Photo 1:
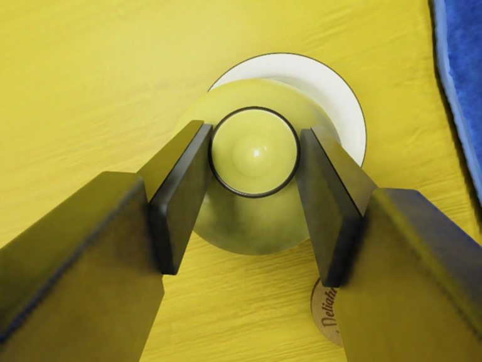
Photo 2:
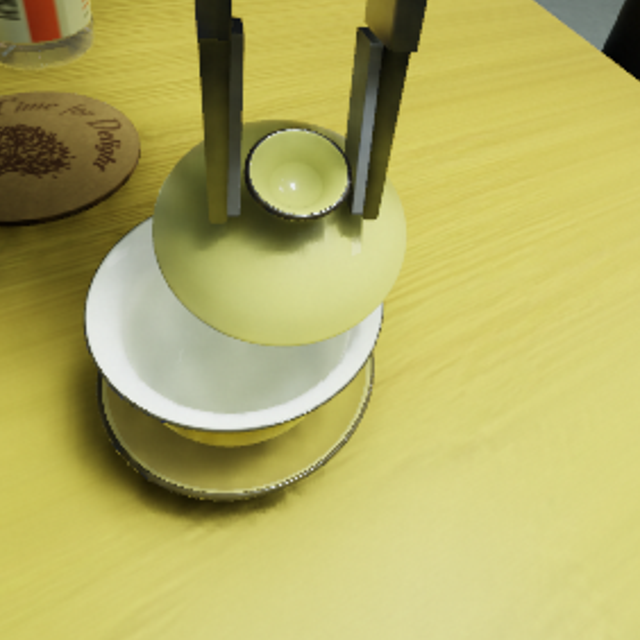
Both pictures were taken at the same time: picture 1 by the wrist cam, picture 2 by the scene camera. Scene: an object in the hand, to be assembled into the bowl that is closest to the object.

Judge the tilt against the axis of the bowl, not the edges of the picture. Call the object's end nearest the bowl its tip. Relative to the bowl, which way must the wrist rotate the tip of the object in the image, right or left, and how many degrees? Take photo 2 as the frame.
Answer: Right, 3 degrees
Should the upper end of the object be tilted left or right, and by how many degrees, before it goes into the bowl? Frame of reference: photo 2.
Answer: Left, 3 degrees
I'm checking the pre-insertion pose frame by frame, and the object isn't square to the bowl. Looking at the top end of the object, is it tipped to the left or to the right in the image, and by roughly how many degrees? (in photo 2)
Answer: To the right, about 3°
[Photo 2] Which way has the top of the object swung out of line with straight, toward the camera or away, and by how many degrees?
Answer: Toward the camera, 17°
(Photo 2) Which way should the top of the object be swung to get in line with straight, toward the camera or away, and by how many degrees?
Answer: Away from the camera, 17°
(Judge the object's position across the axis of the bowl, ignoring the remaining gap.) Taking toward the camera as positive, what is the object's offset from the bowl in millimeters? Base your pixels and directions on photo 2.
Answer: -7.1 mm
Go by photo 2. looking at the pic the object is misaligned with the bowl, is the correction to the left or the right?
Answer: to the left
